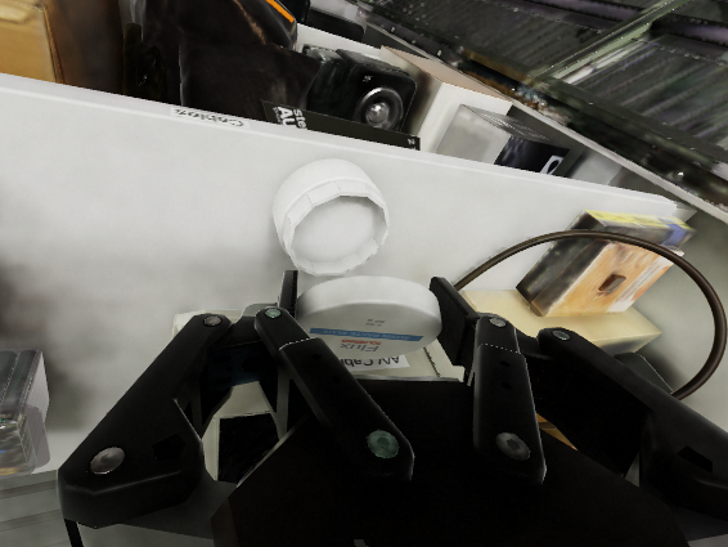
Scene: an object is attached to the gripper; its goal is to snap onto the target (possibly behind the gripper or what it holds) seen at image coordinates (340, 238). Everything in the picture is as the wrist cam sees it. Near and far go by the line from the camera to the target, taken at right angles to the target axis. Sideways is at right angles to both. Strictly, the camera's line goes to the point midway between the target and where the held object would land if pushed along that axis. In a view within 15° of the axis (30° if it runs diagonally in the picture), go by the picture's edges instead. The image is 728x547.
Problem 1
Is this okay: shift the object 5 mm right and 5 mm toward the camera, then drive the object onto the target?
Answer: Not yet. Tilt the object's rear end 20° right and 5° toward the camera, pivoting on its leading end. Then make that move, and push it straight on.
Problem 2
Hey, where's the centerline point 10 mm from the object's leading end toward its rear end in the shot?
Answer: (365, 331)
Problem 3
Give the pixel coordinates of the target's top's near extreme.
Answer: (321, 198)
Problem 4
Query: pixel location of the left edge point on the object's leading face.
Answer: (297, 318)
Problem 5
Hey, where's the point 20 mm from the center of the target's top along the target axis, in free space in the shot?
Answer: (353, 264)
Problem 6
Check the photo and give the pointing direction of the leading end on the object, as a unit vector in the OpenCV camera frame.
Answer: [0.01, -0.82, 0.57]
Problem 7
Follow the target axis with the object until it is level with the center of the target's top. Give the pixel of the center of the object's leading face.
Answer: (334, 247)
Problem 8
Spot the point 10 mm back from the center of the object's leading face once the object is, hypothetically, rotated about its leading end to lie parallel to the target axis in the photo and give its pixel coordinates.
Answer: (372, 328)
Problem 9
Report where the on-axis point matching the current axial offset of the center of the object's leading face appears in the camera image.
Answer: (371, 300)
